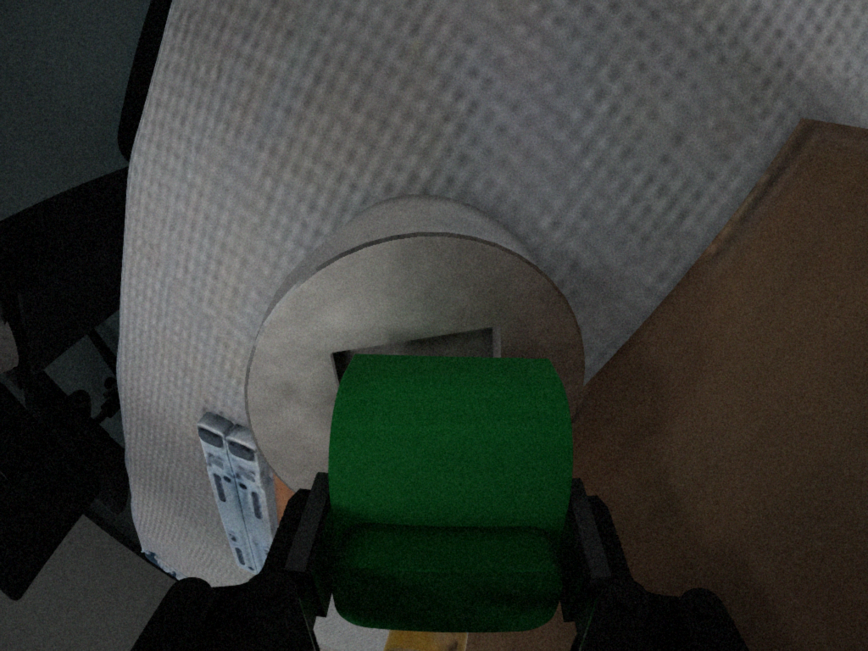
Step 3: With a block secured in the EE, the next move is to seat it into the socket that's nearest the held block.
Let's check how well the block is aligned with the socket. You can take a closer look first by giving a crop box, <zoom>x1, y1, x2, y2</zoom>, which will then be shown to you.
<zoom>240, 221, 670, 651</zoom>
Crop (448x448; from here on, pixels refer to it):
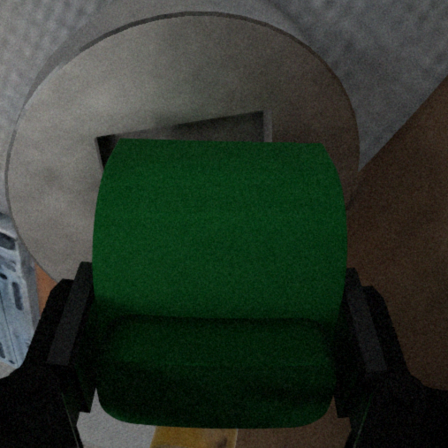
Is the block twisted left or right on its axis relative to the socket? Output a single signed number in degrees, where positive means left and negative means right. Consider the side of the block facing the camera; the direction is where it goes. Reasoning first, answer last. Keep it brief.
Across its leading end, its midline runs from [123, 226] to [312, 230]
Matched to the socket, that would run from [124, 234] to [313, 222]
So it's rolled about 6° right
=> -6
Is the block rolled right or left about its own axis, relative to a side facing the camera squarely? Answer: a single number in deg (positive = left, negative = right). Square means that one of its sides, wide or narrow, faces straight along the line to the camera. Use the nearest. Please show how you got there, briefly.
Across its leading end, its midline runs from [123, 226] to [312, 230]
Square to the camera, that would run from [123, 228] to [313, 228]
So it's rolled about 2° right
=> -2
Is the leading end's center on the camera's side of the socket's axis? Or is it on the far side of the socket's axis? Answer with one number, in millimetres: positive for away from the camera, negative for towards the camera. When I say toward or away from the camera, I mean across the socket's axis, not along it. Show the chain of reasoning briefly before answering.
Leading end at [218, 230], socket at [192, 197]
Gap along the axis ≈ 28.0 mm
Pushed straight in, it lands at [201, 183]
Its miss has a component of 10.1 px towards the camera
Scale that way ≈ 2.15 px/mm
Offset = 10.1 / 2.15 = 4.7 mm
=> -4.7
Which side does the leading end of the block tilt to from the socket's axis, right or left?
Right
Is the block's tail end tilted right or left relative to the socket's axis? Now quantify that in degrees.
11° left
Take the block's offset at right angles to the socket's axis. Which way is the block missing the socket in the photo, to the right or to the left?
It's missing it to the right.
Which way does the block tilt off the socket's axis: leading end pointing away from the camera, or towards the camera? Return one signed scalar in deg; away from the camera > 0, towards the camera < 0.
10
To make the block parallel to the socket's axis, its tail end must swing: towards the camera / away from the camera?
Away
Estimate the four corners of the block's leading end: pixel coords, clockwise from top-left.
[118, 137], [324, 143], [301, 301], [129, 297]
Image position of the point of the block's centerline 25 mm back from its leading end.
[218, 277]
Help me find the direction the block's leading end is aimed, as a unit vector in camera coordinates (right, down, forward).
[0.03, -0.29, 0.96]
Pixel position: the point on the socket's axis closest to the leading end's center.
[207, 244]
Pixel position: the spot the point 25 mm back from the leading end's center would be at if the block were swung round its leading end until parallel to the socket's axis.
[238, 283]
